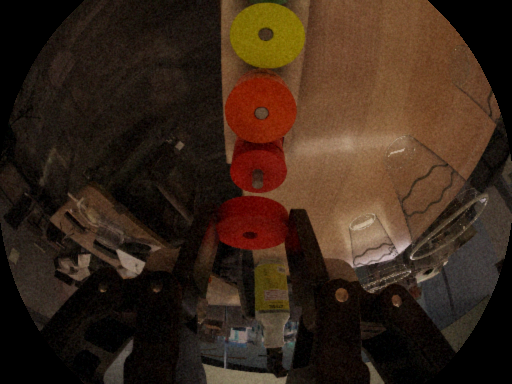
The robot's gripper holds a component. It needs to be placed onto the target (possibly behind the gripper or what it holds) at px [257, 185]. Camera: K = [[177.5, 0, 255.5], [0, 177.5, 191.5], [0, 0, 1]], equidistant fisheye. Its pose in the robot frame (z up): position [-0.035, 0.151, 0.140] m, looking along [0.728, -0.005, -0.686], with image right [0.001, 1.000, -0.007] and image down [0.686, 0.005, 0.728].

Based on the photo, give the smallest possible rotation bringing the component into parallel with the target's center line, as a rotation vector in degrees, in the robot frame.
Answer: [-1, -3, 0]

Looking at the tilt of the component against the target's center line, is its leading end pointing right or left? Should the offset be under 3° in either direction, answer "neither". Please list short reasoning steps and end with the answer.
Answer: Leading end at (252, 217)
10 mm back along its center line: (251, 235)
If it were straight, that would be at (251, 235)
The difference has a component of 0.3 px left
At about 2.09 px/mm, that's 0.3 / 2.09 = 0.1 mm
Its back end leans asin(0.1 / 10) = 1° that way, so its leading end points right
Final answer: neither

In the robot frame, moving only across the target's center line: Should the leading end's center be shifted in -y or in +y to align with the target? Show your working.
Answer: Move right ≈ 2.7 mm, along [0.01, 1.00, 0.00]
Move away from the camera ≈ 0.0 mm, along [1.00, -0.01, 0.00]
y: 2.7 × 1.0 + 0.0 × -0.01 = 2.7 mm
Final answer: +y

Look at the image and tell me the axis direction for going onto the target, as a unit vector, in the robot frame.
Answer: [0.00, 0.00, -1.00]

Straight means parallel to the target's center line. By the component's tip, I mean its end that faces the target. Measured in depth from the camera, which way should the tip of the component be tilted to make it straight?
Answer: Away from the camera
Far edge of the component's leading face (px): (252, 234)
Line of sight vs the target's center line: 45°
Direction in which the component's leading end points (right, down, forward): [0.02, -0.76, 0.65]
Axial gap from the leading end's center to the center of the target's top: 23.9 mm
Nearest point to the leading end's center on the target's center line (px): (257, 218)
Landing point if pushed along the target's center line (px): (253, 185)
